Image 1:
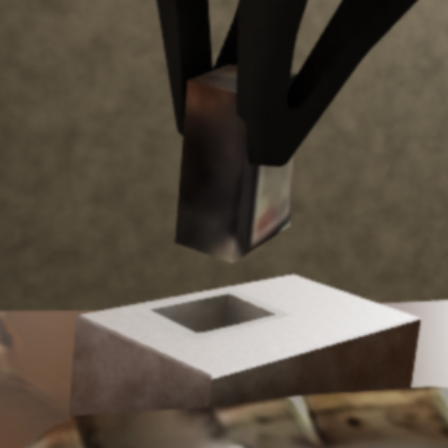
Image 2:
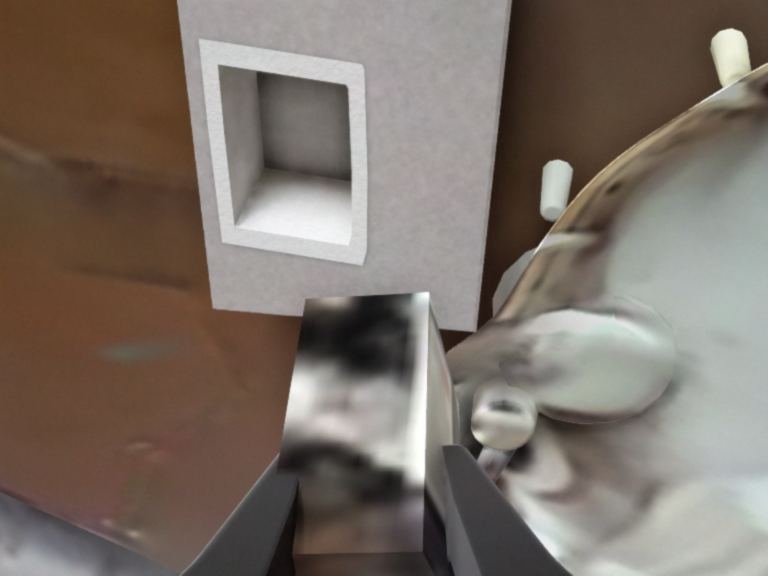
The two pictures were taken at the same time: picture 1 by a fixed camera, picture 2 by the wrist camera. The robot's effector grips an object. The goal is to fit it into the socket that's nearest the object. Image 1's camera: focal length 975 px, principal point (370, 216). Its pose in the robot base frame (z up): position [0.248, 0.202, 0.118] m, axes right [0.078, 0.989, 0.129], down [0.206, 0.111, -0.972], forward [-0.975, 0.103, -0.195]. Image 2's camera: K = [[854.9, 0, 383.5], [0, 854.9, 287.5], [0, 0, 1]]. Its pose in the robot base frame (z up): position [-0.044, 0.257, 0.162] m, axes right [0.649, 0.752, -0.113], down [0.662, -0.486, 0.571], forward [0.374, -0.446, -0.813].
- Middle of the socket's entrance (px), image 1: (214, 312)
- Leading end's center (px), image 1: (234, 233)
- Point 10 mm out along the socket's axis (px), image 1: (218, 277)
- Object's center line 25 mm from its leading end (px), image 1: (236, 137)
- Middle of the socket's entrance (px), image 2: (288, 160)
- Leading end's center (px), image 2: (387, 354)
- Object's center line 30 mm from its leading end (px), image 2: (378, 537)
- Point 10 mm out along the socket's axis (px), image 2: (275, 188)
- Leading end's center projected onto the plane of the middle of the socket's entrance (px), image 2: (404, 252)
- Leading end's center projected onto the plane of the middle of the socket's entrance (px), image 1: (222, 345)

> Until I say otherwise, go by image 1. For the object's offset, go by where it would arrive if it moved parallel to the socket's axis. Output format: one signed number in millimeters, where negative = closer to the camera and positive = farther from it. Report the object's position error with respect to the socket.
-26.2

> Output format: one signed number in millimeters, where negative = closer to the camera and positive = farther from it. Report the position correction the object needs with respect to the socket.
26.2

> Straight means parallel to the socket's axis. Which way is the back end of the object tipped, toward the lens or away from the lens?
Toward the lens

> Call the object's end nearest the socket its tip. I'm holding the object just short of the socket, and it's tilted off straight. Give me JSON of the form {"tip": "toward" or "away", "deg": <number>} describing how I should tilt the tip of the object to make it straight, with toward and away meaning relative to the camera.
{"tip": "toward", "deg": 11}

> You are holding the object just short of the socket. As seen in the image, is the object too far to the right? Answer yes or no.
Yes

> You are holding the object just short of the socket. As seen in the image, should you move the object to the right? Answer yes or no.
No

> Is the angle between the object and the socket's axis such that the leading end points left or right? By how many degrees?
Right, 4°

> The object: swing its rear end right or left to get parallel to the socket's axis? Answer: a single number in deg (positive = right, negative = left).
+4

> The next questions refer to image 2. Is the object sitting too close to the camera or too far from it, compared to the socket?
Too far

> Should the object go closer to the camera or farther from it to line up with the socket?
Closer
